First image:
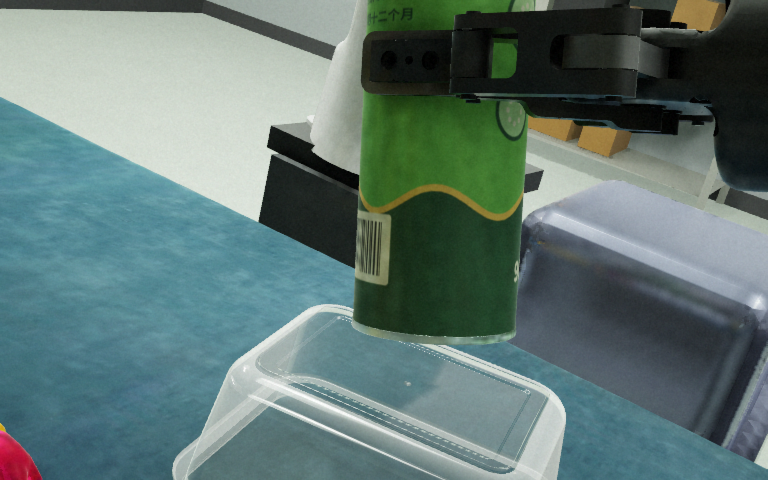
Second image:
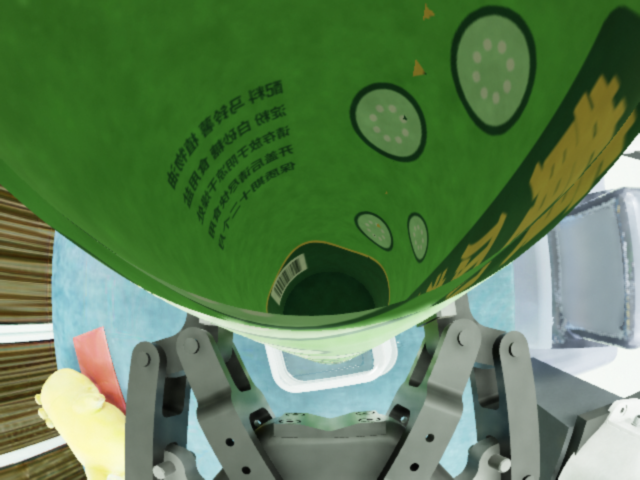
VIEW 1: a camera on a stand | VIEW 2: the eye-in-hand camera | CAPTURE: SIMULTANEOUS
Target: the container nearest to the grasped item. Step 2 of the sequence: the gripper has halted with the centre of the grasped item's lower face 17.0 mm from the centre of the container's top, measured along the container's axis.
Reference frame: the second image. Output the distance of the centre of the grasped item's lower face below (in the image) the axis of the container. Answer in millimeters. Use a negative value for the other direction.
-2
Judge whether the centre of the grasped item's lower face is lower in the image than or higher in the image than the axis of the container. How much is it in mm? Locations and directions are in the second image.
Higher, 2 mm
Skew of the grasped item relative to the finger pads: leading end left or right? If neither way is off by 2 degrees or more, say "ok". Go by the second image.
ok
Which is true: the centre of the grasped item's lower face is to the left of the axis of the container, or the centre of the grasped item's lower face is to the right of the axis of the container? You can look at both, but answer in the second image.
Right
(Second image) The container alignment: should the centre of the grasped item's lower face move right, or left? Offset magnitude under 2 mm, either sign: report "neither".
Left
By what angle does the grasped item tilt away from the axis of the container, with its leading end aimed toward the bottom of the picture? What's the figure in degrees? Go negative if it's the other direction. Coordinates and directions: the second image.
+17
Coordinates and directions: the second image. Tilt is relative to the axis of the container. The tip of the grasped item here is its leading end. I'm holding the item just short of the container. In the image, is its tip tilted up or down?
Down
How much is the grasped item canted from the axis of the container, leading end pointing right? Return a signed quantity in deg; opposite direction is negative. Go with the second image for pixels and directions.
-7
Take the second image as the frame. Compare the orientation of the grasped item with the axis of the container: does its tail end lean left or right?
Right
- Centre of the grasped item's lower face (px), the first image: (433,328)
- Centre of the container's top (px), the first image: (407,379)
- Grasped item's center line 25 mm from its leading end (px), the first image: (436,266)
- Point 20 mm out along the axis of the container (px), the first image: (419,334)
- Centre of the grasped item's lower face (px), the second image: (329,316)
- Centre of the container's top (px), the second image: (312,316)
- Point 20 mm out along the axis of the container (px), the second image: (306,320)
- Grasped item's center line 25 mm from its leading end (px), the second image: (329,309)
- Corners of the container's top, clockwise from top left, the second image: (247,257), (349,230), (383,376), (278,392)
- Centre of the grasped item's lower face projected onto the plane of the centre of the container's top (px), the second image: (333,314)
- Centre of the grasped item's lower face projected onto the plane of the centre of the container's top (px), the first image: (422,365)
